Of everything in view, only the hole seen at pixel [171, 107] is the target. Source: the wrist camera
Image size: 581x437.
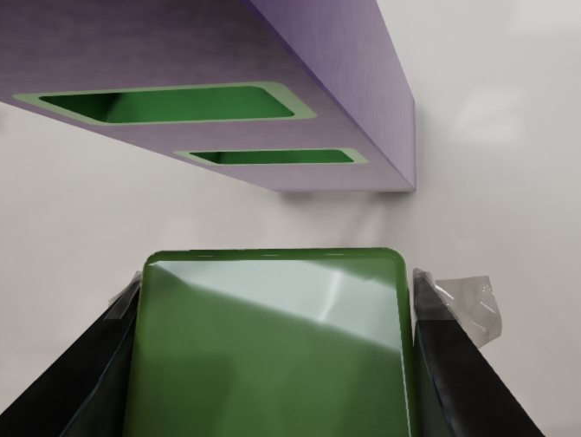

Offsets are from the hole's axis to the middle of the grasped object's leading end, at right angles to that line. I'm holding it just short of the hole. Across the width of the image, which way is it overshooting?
To the right.
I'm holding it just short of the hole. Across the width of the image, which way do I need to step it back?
To the left.
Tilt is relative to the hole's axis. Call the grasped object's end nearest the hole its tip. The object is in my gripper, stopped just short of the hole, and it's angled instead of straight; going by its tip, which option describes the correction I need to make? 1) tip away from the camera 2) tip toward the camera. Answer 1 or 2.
2
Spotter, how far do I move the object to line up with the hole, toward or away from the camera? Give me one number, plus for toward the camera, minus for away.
-7.1 mm
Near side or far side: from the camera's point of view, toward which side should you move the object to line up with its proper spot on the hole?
Far side
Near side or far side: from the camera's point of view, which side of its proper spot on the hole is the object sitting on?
Near side
